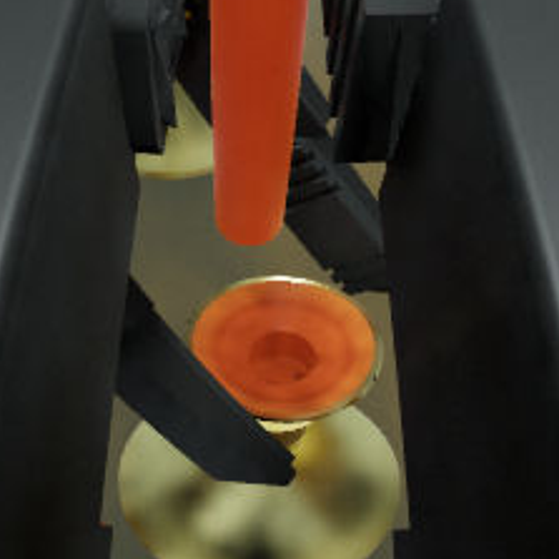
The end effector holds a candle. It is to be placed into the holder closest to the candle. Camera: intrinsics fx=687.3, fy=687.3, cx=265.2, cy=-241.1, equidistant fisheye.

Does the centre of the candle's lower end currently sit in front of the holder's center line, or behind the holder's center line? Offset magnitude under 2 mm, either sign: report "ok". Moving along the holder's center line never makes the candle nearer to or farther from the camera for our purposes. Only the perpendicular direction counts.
Behind
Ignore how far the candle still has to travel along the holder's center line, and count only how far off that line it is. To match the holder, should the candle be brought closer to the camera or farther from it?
Closer
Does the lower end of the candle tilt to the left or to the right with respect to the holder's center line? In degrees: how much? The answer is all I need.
0°
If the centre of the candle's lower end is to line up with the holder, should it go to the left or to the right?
Right
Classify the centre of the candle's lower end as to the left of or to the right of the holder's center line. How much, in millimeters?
8 mm left
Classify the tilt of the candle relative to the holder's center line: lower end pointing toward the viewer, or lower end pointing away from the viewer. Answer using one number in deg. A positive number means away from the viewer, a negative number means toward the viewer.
18
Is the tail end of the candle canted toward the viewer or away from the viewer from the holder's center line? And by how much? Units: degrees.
18° toward
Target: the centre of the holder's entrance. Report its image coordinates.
(284, 342)
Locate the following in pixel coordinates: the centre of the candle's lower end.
(249, 219)
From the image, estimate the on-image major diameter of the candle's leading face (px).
68
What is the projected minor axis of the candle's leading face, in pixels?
56
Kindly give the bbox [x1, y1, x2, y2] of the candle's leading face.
[215, 192, 282, 248]
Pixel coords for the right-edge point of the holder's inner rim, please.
(371, 346)
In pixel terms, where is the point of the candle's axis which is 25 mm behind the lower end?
(252, 146)
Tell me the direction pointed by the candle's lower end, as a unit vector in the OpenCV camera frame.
[-0.04, 0.91, 0.42]
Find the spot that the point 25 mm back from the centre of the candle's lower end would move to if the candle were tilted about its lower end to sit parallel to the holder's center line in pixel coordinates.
(257, 110)
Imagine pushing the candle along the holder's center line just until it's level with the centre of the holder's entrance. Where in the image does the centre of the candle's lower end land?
(243, 290)
